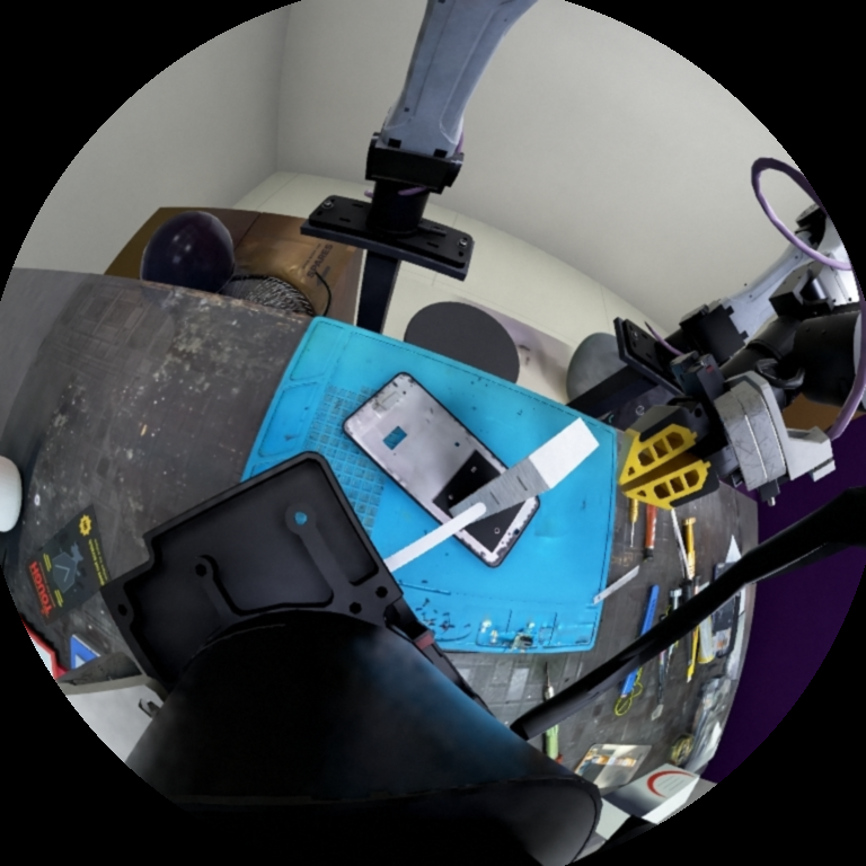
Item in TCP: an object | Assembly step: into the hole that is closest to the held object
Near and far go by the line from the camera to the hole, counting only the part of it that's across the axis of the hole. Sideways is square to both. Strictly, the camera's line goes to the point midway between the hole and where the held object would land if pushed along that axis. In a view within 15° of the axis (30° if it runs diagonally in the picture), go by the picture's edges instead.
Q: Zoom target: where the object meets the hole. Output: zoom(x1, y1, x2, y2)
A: zoom(410, 450, 530, 570)
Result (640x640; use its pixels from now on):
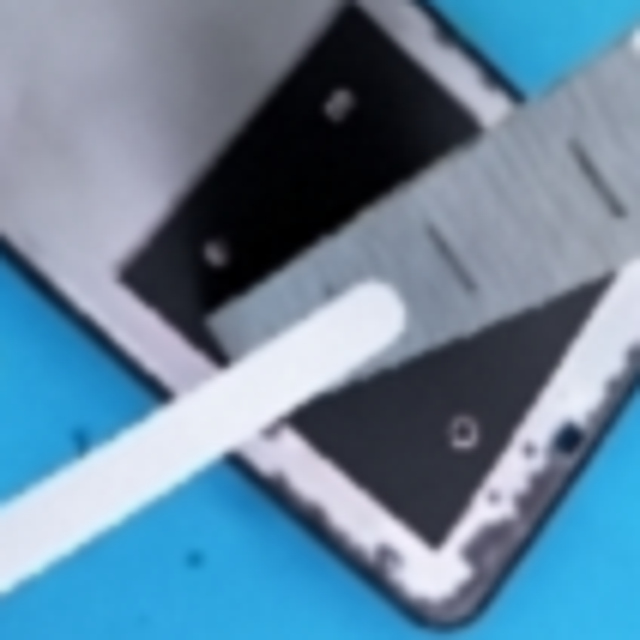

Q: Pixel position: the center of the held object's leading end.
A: (397, 297)

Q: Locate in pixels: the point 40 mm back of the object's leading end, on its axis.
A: (58, 514)

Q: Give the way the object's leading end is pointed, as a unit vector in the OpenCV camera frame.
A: [0.83, -0.44, 0.34]

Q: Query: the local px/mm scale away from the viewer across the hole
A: 4.5

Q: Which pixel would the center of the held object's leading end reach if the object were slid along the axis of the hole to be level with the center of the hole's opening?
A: (438, 267)

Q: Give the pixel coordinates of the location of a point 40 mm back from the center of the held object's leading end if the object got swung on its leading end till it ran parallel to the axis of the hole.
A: (68, 523)

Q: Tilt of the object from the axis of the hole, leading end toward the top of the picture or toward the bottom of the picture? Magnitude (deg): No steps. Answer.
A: down, 2°

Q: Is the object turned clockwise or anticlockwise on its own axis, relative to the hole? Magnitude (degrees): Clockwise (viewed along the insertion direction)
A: Hard to tell from this view: probably between 30° clockwise and 11° anticlockwise. I'd look again from closer, or from another side.

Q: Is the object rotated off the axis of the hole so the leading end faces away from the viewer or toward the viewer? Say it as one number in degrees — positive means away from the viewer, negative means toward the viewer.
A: -3

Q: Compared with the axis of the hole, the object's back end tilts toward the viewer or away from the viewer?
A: away

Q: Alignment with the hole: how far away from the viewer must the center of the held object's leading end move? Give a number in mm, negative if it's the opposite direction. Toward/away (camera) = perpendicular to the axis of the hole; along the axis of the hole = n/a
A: -3.4

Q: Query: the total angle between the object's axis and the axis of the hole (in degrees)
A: 4°
